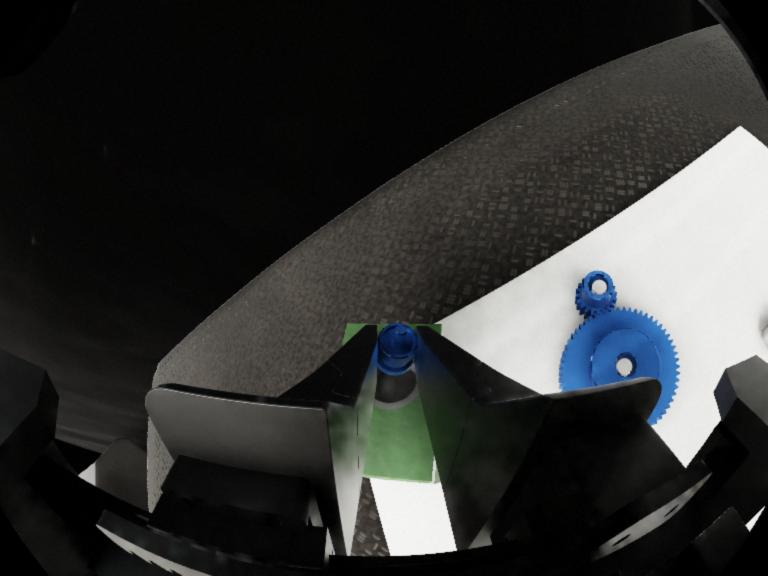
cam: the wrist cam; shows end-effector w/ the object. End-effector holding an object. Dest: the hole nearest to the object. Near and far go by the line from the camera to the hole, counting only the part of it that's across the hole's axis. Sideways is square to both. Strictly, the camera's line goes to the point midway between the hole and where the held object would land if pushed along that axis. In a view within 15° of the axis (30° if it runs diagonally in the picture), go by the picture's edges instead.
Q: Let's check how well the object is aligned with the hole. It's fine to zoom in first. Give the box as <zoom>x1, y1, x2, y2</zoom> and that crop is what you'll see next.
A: <zoom>330, 310, 450, 430</zoom>
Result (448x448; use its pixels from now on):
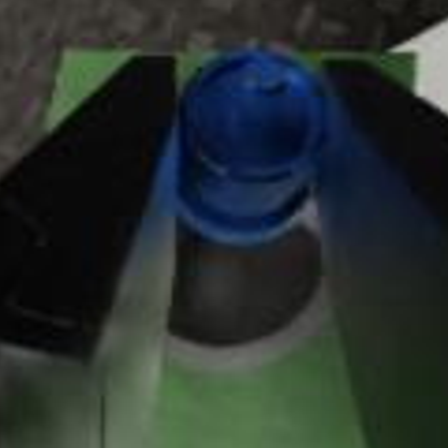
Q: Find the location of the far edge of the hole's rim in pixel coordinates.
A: (191, 171)
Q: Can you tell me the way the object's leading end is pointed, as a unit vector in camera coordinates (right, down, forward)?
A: [-0.07, 0.59, 0.81]
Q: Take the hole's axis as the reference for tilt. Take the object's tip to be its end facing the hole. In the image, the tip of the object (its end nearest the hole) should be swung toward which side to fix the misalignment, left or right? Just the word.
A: right
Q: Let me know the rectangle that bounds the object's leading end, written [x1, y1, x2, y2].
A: [165, 113, 311, 246]
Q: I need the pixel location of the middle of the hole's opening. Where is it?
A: (227, 251)
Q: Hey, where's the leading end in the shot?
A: (238, 177)
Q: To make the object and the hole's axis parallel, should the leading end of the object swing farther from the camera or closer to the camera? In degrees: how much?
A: closer, 8°
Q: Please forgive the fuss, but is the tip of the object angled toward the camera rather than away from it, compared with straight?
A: No
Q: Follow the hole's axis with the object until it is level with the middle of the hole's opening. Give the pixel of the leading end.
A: (247, 199)
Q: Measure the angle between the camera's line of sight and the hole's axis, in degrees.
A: 23°
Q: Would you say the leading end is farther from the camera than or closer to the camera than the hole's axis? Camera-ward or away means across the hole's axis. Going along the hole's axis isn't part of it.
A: farther
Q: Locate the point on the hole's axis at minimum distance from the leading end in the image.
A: (217, 231)
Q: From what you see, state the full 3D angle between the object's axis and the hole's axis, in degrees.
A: 15°
